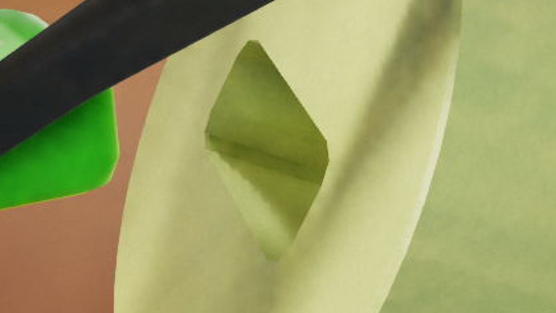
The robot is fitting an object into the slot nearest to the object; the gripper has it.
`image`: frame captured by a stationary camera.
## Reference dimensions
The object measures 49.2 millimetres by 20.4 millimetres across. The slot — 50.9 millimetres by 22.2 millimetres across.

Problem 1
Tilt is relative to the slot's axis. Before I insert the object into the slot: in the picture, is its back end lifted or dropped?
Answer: Dropped
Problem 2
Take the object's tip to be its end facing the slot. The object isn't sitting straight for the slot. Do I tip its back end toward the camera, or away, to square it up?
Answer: Toward
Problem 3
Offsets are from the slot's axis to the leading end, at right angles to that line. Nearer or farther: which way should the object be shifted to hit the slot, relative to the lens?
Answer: Farther
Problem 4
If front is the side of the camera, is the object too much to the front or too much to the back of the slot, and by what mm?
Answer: Too much to the front, 1.5 mm.
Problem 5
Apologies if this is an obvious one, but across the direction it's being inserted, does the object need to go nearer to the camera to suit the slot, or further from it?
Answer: further
